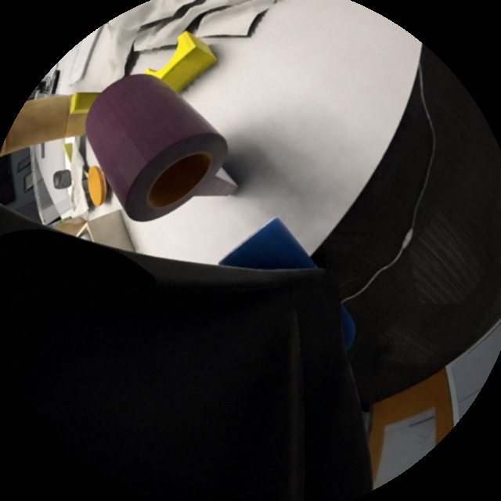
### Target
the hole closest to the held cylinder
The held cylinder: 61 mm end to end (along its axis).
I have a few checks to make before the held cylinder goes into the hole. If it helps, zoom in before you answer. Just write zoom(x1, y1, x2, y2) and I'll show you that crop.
zoom(130, 60, 340, 270)
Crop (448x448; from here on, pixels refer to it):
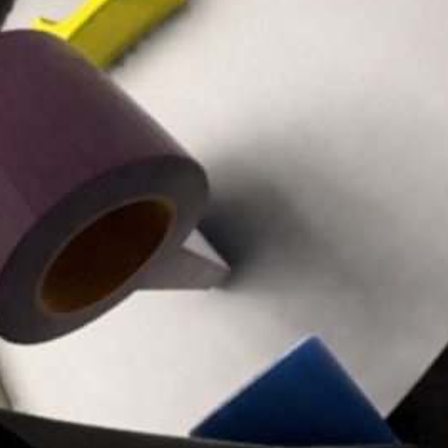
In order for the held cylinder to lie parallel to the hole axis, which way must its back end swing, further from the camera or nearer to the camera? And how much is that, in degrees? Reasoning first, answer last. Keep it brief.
Leading end at [247, 381]
10 mm back along its center line: [282, 424]
If it were straight, that would be at [282, 425]
The difference has a component of 0.1 px further from the camera
At about 0.89 px/mm, that's 0.1 / 0.89 = 0.1 mm
Its back end leans asin(0.1 / 10) = 1° that way, so its leading end points nearer to the camera
Answer: 1 degree nearer
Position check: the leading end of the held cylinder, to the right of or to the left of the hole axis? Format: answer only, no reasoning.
Right
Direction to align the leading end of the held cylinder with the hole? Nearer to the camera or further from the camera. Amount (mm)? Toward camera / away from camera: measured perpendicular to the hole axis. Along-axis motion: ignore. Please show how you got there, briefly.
Leading end at [247, 381], hole at [108, 260]
Gap along the axis ≈ 35.7 mm
Pushed straight in, it lands at [129, 237]
Its miss has a component of 4.4 px nearer to the camera
Scale that way ≈ 2.16 px/mm
Offset = 4.4 / 2.16 = 2.0 mm
Answer: 2.0 mm further
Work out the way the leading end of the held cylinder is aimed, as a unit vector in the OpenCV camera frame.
[-0.63, -0.77, -0.09]
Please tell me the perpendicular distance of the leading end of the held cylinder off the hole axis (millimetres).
6.4
